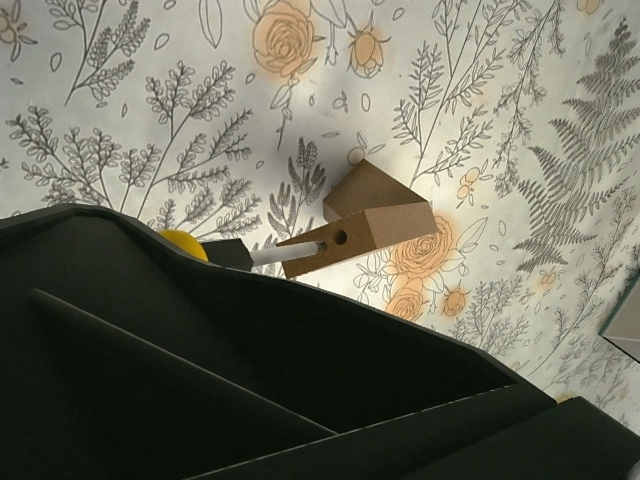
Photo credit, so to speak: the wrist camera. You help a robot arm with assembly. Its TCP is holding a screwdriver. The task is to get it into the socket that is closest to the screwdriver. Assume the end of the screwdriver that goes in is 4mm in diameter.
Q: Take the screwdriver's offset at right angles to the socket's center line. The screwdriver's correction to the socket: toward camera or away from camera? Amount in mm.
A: Toward camera, 3.7 mm.

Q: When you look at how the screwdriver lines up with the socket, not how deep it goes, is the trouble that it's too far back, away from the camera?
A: Yes

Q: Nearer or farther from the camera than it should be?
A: farther

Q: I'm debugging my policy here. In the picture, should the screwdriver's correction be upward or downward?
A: Upward
